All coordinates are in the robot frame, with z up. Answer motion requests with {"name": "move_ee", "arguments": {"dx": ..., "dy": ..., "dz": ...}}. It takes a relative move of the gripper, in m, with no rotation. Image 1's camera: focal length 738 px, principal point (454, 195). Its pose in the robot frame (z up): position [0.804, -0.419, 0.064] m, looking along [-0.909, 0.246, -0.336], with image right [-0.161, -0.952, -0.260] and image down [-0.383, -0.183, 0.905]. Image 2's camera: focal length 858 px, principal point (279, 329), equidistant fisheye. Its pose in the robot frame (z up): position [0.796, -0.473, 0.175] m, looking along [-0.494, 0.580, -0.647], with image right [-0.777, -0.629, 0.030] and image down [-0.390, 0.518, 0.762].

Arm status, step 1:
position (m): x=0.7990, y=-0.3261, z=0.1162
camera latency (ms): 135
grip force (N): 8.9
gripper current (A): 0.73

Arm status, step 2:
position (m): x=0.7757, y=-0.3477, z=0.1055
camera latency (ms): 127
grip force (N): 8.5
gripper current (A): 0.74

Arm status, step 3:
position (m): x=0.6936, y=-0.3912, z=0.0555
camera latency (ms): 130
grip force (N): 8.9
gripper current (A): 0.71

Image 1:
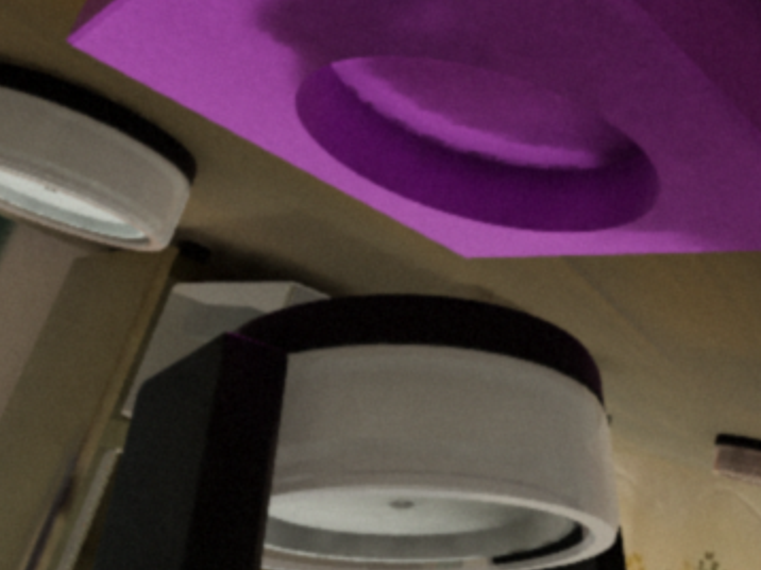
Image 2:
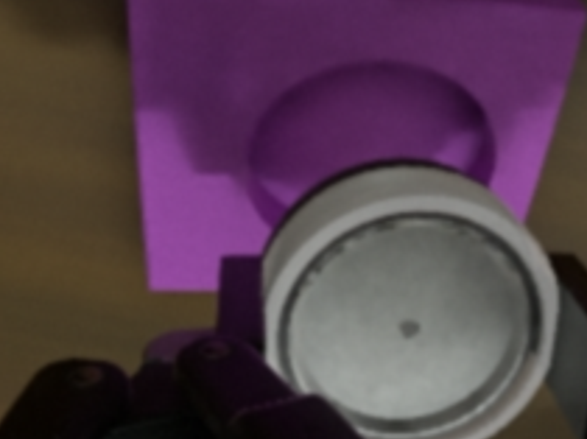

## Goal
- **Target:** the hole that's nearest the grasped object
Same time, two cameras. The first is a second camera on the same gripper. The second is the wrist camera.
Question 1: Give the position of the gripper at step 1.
x=0.7990, y=-0.3261, z=0.1162
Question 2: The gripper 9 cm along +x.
{"name": "move_ee", "arguments": {"dx": 0.0900, "dy": 0.0000, "dz": 0.0000}}
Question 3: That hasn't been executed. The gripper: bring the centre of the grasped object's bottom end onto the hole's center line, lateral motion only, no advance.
{"name": "move_ee", "arguments": {"dx": 0.0024, "dy": -0.0012, "dz": 0.0000}}
